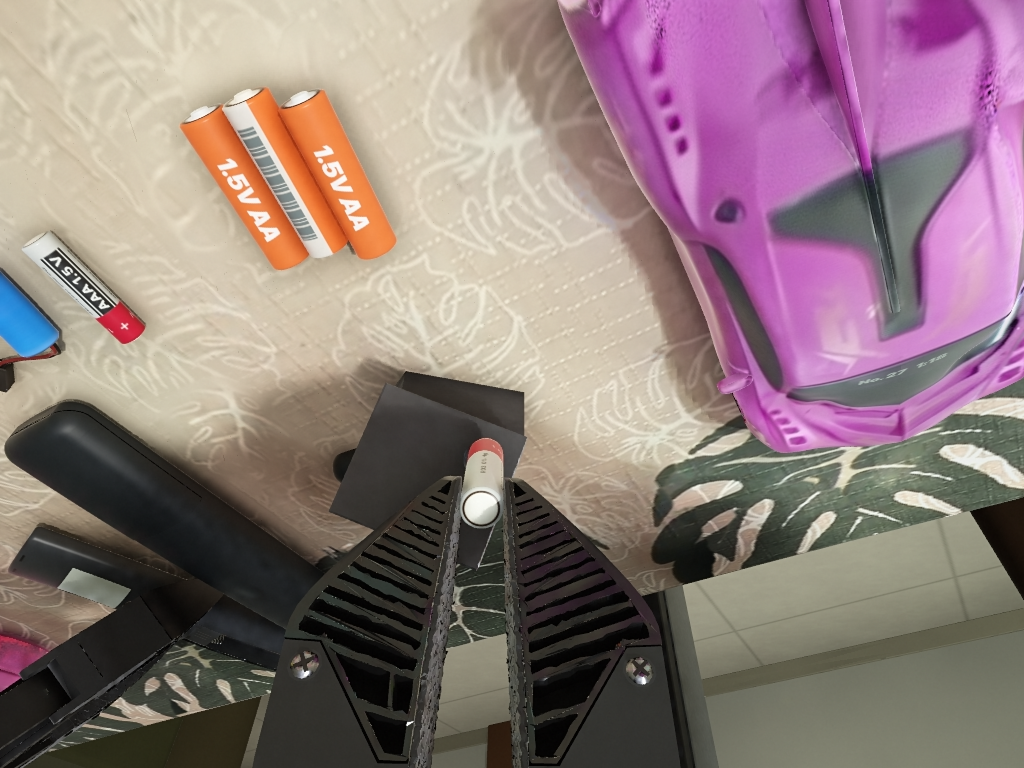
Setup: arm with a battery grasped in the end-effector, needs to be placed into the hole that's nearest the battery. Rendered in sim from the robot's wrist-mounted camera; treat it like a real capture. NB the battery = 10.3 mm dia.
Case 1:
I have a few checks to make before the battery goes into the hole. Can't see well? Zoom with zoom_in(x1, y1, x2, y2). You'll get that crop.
zoom_in(400, 360, 560, 520)
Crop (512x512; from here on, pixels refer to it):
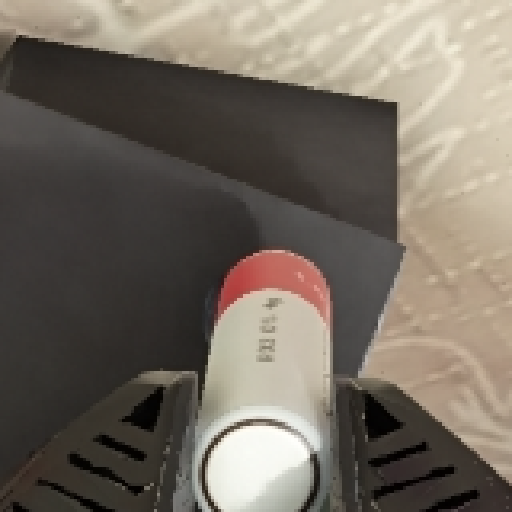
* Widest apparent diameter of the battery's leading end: 107 px
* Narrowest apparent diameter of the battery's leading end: 102 px
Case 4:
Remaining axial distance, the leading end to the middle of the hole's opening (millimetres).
Can't tell exactly from nearly end-on: roughly 0 to 19 mm. A side view would settle it.
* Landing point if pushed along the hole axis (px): [279, 315]
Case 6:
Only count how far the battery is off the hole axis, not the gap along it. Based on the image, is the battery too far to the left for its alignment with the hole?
No
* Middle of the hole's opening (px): [261, 318]
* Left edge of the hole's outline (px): [202, 318]
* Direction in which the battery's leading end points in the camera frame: [-0.01, -0.18, 0.98]
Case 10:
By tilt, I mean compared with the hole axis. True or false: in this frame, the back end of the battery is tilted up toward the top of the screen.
False
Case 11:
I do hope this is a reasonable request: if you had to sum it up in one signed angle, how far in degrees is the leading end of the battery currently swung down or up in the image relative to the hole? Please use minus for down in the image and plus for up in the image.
+23°
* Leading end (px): [275, 298]
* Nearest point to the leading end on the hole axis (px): [256, 301]
